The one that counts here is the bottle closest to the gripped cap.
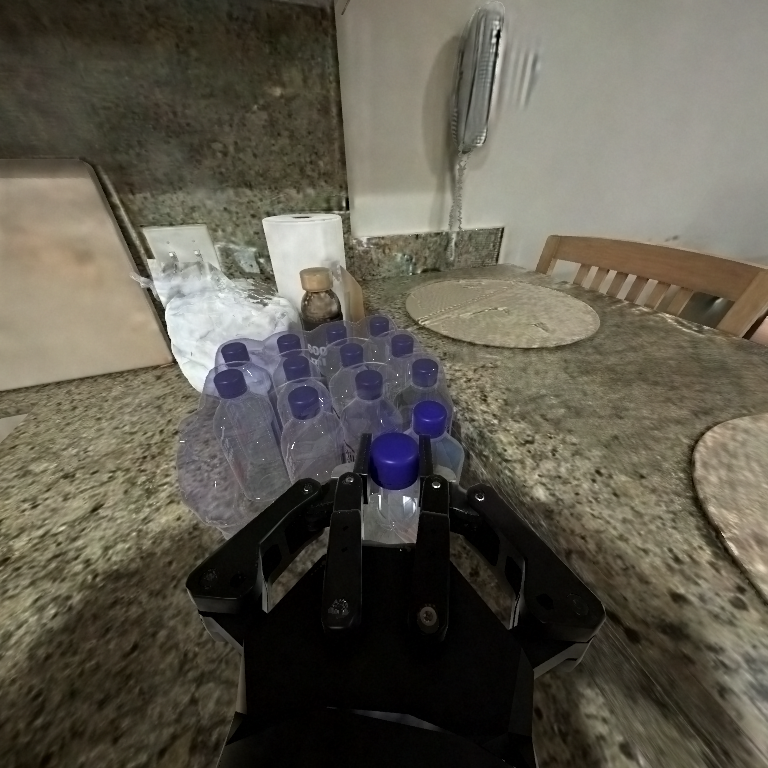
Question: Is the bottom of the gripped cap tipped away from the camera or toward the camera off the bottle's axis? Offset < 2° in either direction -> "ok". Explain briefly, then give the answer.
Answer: If it were straight, the gripped cap would be seen about 38° from end-on
It's seen about 47° from end-on
Its top leans 47 - 38 = 9° away from the camera, so its bottom points toward the camera
=> toward

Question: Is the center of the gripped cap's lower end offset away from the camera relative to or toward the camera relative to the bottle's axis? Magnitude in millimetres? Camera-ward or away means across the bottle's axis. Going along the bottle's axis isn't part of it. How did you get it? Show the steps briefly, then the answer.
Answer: Bottom at [394, 471], bottle at [396, 490]
Gap along the axis ≈ 17.9 mm
Pushed straight on, it lands at [394, 489]
Its miss has a component of 0.3 px away from the camera
Scale that way ≈ 1.38 px/mm
Offset = 0.3 / 1.38 = 0.2 mm
=> 0.2 mm away

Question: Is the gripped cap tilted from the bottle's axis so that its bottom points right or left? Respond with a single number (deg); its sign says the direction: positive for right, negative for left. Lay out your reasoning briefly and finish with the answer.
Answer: Bottom at [394, 471]
20 mm back along its center line: [394, 445]
If it were straight, that would be at [394, 449]
The difference has a component of 0.3 px right
At about 1.77 px/mm, that's 0.3 / 1.77 = 0.2 mm
Its top leans asin(0.2 / 20) = 1° that way, so its bottom points left
=> -1

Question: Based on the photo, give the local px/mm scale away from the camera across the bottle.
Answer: 1.4

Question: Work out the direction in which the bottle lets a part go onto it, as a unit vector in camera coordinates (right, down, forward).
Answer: [0.02, 0.82, 0.58]

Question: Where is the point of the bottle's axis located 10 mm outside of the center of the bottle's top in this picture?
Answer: [396, 480]

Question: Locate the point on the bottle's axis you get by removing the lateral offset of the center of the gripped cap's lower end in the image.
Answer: [397, 472]

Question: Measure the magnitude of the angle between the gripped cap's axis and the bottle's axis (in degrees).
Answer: 9
